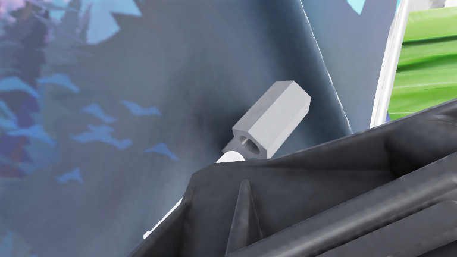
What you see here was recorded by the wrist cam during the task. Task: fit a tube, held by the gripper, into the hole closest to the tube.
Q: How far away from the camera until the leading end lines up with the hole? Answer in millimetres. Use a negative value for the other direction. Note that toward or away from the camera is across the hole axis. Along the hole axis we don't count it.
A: 1.1
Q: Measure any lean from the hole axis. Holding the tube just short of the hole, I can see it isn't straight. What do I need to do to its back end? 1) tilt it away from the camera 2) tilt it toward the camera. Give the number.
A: 1
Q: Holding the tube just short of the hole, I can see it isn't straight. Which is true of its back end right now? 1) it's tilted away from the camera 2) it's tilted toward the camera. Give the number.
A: 2
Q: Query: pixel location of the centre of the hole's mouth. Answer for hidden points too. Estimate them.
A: x=249, y=145
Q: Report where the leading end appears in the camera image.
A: x=239, y=156
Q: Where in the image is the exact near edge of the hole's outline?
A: x=252, y=141
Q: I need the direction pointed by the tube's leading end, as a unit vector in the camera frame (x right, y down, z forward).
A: [0.59, -0.57, 0.58]
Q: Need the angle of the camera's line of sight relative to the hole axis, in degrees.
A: 69
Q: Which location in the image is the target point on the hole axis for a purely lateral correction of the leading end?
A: x=239, y=157
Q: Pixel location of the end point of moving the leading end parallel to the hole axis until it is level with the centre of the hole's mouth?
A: x=249, y=144
